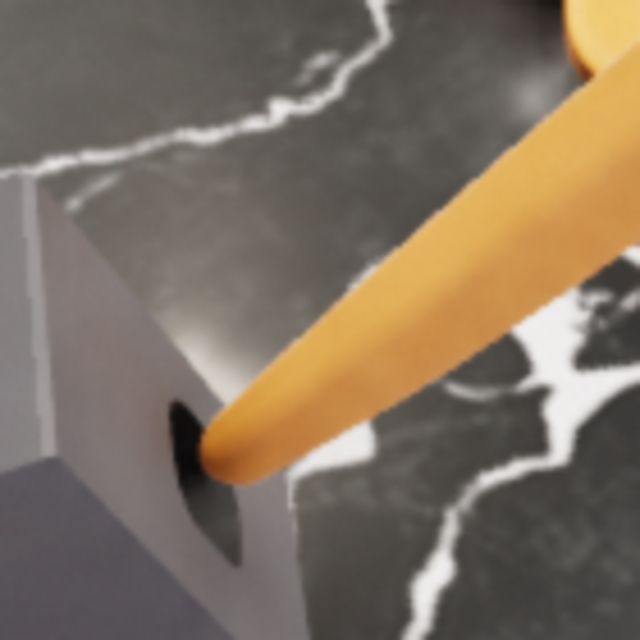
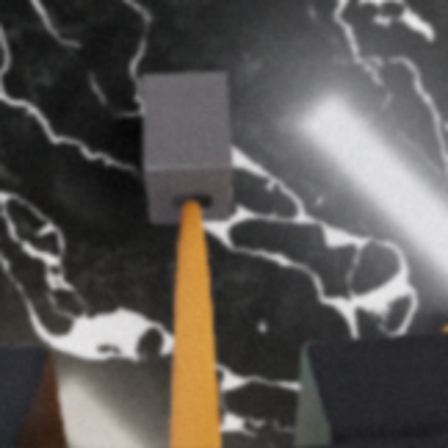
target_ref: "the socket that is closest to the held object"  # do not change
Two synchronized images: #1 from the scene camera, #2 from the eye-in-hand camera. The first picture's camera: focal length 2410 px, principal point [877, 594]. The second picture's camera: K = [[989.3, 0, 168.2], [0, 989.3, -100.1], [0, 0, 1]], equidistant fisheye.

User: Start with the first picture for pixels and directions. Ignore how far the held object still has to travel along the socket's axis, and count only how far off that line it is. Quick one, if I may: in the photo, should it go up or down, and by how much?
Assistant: Down, 0.8 mm
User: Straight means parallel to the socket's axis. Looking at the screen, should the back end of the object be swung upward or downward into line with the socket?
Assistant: downward
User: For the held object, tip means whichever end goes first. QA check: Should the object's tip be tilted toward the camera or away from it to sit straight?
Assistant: The tip should be tilted 19° toward the camera.
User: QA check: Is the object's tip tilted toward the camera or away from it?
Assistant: The tip is tilted 19° away from the camera.
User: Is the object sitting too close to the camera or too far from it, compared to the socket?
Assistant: Too close
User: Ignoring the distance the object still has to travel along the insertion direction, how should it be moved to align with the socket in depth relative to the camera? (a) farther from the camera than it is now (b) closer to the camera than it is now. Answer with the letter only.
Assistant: a
